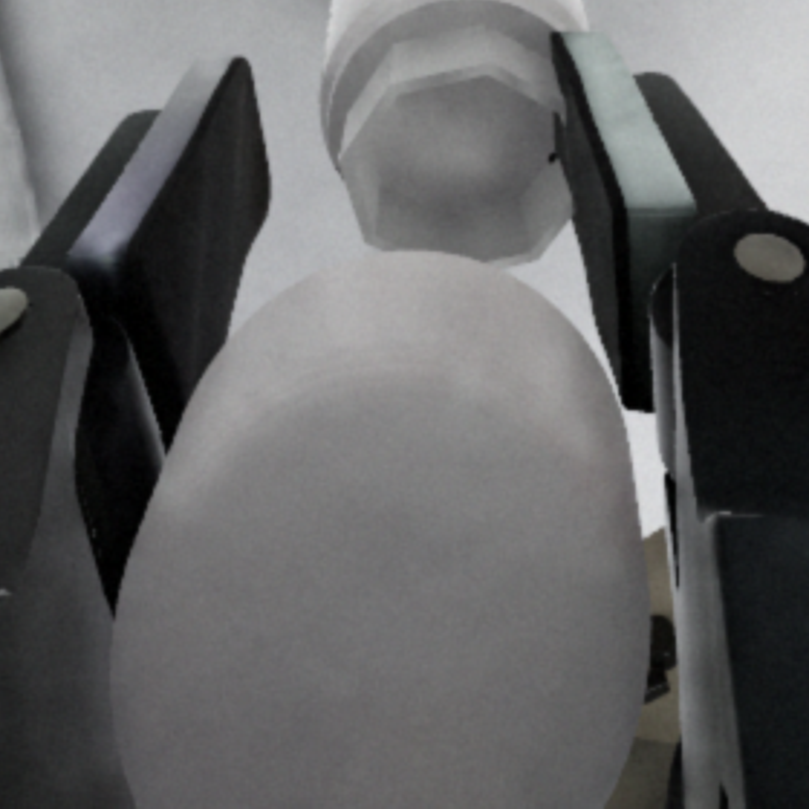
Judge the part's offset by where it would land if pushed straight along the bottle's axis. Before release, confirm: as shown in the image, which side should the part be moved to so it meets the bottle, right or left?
Right

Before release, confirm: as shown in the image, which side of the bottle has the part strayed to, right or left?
Left

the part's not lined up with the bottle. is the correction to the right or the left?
to the right

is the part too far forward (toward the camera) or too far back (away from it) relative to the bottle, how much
too far back, 2.9 mm

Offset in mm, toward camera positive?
-2.9 mm

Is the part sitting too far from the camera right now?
Yes

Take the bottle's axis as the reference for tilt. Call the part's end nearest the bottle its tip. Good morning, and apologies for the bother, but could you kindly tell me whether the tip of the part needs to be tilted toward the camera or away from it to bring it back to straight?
Toward
